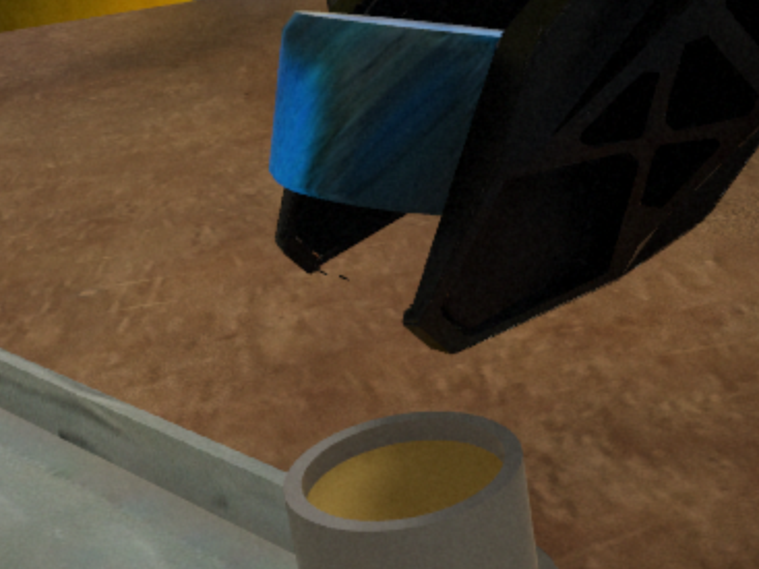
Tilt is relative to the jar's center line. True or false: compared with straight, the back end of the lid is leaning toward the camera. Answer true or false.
false
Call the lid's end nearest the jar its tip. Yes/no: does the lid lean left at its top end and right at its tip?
no
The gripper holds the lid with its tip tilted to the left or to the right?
The tip is tilted to the left.
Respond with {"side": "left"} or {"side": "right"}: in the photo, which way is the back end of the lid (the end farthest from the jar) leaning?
{"side": "right"}
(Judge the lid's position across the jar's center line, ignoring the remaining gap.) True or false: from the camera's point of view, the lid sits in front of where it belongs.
False
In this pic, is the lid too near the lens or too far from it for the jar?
Too far
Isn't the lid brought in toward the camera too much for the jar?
No
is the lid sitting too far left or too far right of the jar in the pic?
too far right
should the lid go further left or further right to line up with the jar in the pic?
further left
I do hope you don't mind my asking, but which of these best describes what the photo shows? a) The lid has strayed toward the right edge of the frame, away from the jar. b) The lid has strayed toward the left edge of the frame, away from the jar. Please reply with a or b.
a
